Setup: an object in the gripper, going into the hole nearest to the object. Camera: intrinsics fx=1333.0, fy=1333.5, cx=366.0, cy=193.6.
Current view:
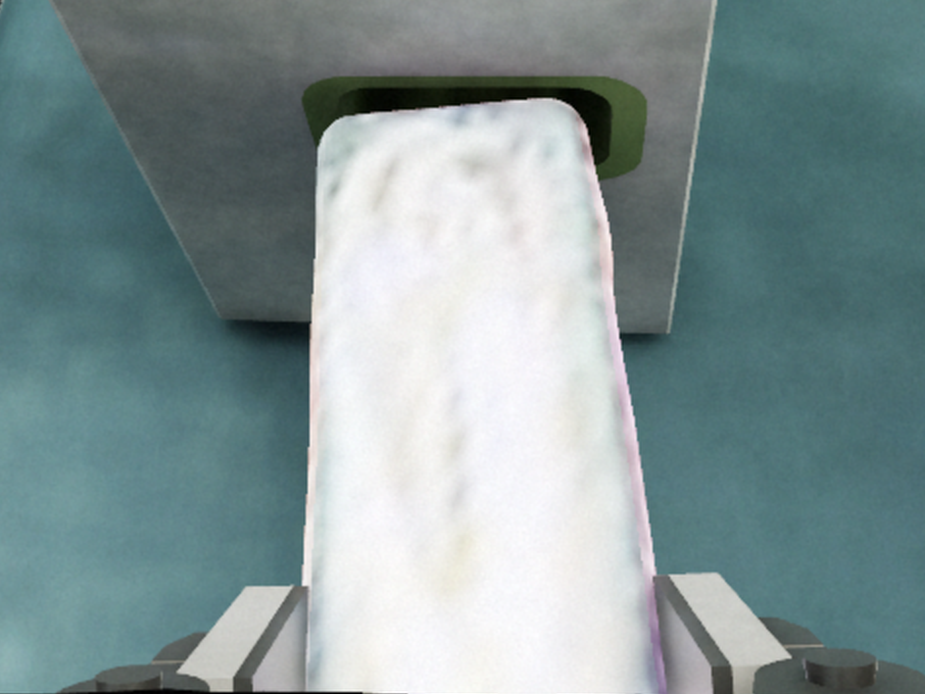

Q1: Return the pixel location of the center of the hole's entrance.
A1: [474, 130]
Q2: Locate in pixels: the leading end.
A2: [453, 135]
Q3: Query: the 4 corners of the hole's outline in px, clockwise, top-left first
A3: [329, 86], [613, 87], [610, 171], [352, 168]
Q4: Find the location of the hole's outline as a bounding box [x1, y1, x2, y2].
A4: [329, 86, 613, 171]
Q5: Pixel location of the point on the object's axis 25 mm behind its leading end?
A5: [463, 296]
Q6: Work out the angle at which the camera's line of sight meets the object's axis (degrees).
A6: 53
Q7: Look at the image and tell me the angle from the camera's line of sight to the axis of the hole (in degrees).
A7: 57
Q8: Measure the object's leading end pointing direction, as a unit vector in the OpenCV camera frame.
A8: [-0.01, -0.82, 0.57]
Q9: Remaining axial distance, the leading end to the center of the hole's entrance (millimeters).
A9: 4.5 mm
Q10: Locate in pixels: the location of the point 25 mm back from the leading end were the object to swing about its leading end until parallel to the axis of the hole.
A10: [440, 303]
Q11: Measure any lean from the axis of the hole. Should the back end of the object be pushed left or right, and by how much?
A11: Left, 6°
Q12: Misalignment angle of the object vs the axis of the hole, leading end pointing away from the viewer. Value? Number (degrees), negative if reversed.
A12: 5
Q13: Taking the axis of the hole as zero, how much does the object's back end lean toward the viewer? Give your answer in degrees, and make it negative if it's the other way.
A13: 5
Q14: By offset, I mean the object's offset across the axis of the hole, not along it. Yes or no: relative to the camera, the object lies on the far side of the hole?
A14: No
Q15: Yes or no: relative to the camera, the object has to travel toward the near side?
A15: No
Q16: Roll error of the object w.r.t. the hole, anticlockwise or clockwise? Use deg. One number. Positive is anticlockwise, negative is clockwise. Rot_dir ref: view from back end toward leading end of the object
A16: -1
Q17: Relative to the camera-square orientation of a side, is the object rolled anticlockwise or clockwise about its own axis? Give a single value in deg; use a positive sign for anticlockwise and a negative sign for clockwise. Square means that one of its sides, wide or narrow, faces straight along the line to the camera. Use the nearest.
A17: 2
